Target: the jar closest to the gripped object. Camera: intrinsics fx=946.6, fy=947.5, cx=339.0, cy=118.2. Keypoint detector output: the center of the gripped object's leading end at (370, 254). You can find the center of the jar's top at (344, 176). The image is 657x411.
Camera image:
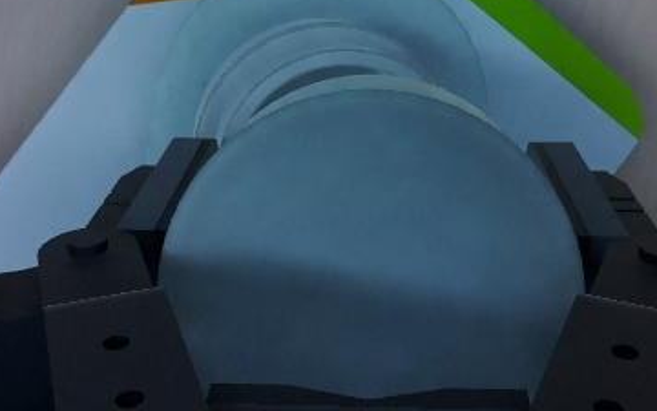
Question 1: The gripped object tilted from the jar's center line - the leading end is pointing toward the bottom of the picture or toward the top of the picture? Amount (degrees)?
1 deg down
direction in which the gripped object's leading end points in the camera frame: [0.04, -0.12, 0.99]
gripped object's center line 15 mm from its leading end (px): (369, 284)
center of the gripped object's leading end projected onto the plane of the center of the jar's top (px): (344, 214)
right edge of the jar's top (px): (469, 172)
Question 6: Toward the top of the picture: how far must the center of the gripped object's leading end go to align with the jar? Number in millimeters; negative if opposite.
+6.8
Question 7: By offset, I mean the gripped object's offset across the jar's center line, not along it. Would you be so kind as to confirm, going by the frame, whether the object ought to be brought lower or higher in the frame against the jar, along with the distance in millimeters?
Higher, 6.8 mm
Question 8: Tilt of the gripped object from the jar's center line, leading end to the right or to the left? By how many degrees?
11 deg right
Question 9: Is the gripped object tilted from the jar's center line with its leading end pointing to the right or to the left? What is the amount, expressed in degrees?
11 deg right
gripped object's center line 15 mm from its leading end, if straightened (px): (390, 286)
